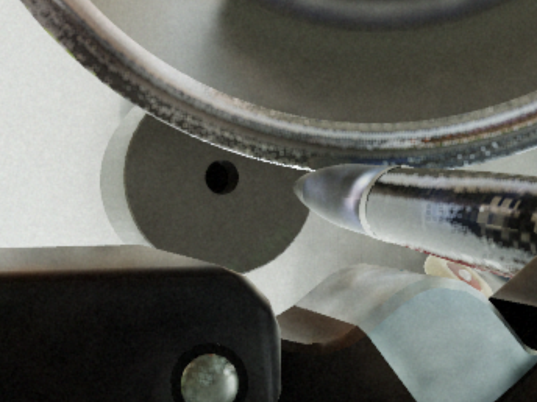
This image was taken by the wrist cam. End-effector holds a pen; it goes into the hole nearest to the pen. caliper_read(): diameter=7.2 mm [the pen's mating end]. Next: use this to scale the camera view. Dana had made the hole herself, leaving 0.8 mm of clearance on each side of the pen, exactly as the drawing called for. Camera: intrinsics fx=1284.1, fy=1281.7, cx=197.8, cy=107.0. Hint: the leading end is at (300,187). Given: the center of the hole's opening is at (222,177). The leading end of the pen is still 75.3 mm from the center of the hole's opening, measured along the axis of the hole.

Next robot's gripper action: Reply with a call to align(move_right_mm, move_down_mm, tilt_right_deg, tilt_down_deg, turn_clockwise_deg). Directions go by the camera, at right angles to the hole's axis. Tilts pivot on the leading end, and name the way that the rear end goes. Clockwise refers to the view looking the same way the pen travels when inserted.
align(4.6, -4.3, 2, -4, 0)
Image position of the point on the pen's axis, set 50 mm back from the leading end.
(394,204)
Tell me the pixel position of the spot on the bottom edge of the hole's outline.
(222,194)
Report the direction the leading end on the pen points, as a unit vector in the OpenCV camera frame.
[-0.21, 0.01, 0.98]
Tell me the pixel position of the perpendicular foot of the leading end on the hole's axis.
(323,165)
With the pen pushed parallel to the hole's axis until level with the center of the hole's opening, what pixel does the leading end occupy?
(204,194)
